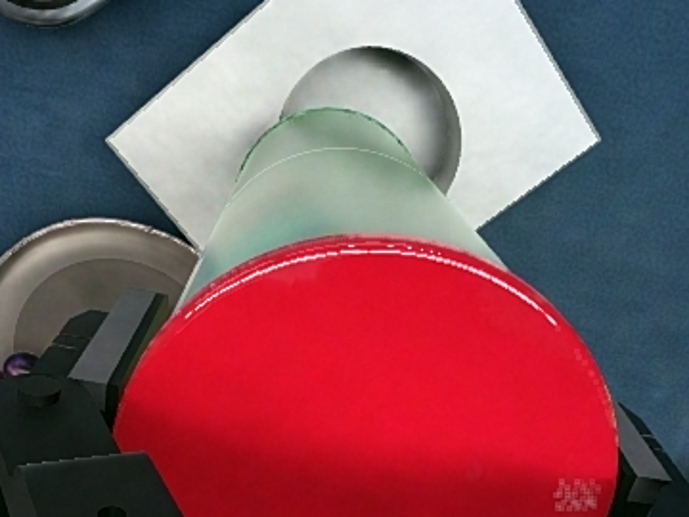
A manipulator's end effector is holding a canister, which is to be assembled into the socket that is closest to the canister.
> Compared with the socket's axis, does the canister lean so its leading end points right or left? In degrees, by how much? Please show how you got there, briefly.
Leading end at (328,206)
50 mm back along its center line: (332,238)
If it were straight, that would be at (332,238)
The difference has a component of 0.1 px left
At about 3.28 px/mm, that's 0.1 / 3.28 = 0.0 mm
Its tail end leans asin(0.0 / 50) = 0° that way
Answer: 0 degrees

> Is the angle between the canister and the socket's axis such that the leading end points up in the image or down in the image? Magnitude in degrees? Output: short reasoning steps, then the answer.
Leading end at (328,206)
50 mm back along its center line: (332,238)
If it were straight, that would be at (332,238)
The difference has a component of 0.1 px down in the image
At about 3.26 px/mm, that's 0.1 / 3.26 = 0.0 mm
Its tail end leans asin(0.0 / 50) = 0° that way
Answer: 0 degrees

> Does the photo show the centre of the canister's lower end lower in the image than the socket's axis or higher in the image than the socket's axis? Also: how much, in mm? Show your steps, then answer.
Leading end at (328,206), socket at (368,147)
Gap along the axis ≈ 15.8 mm
Pushed straight in, it lands at (327,198)
Its miss has a component of 50.6 px down in the image
Scale that way ≈ 2.74 px/mm
Offset = 50.6 / 2.74 = 18.5 mm
Answer: Lower, 18.5 mm
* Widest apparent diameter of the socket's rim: 195 px
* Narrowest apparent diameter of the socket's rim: 185 px
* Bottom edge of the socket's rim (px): (365,240)
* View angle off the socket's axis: 8 degrees
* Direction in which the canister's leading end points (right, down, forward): [-0.01, -0.41, 0.91]
